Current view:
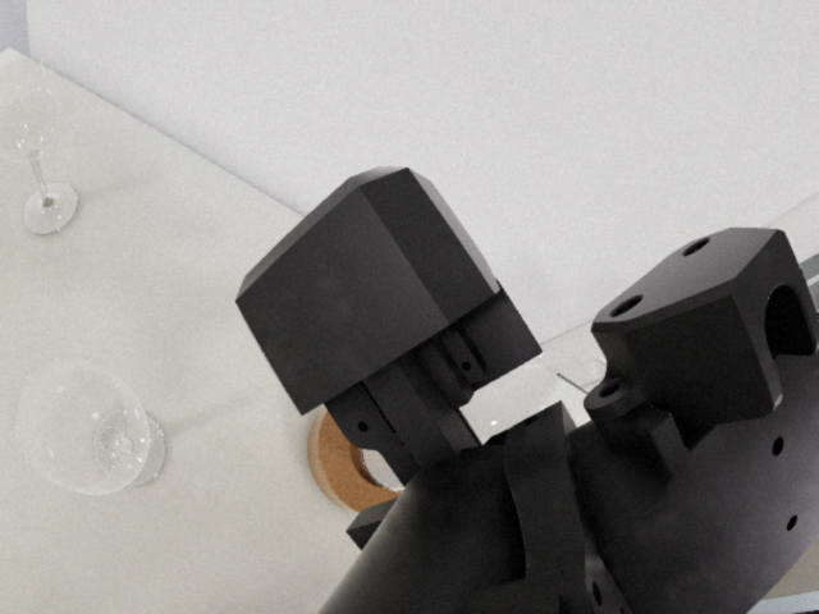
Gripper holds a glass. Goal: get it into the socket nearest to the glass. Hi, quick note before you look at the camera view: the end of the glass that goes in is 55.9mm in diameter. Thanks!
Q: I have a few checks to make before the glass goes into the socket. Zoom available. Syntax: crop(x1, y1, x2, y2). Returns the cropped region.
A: crop(330, 274, 670, 614)
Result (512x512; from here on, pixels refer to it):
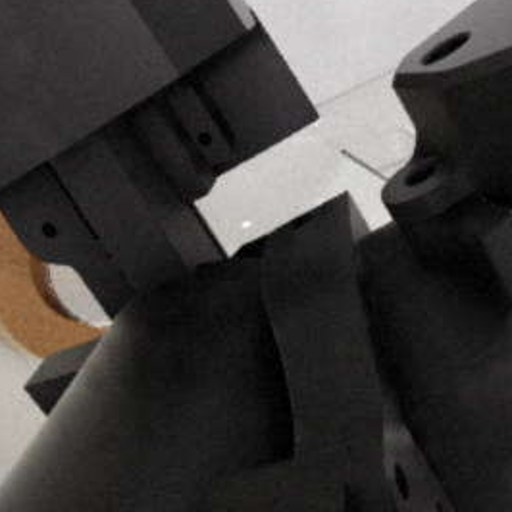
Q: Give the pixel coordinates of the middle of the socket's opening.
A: (86, 262)
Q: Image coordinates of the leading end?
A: (102, 266)
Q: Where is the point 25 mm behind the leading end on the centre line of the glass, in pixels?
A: (131, 260)
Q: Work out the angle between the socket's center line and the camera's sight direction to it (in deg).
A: 27
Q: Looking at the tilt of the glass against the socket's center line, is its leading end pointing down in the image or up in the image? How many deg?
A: 0°
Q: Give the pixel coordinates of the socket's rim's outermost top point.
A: (75, 203)
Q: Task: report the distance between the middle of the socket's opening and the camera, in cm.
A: 29.2 cm
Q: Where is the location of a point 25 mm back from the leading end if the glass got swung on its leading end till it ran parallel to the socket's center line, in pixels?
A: (131, 260)
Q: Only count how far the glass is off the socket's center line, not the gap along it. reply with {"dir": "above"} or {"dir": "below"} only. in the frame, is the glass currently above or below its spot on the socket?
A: {"dir": "below"}
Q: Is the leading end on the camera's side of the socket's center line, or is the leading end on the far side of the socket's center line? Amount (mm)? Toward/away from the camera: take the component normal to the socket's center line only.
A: 7.3 mm to the camera's side
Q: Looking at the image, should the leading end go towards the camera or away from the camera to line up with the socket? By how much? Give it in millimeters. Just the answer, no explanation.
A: 7.3 mm away
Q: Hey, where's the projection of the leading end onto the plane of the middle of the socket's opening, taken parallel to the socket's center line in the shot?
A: (74, 270)
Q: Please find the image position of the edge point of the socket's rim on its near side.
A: (30, 271)
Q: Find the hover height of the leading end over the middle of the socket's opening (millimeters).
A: 28.9
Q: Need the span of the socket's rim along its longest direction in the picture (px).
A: 119
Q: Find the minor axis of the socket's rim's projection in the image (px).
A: 108
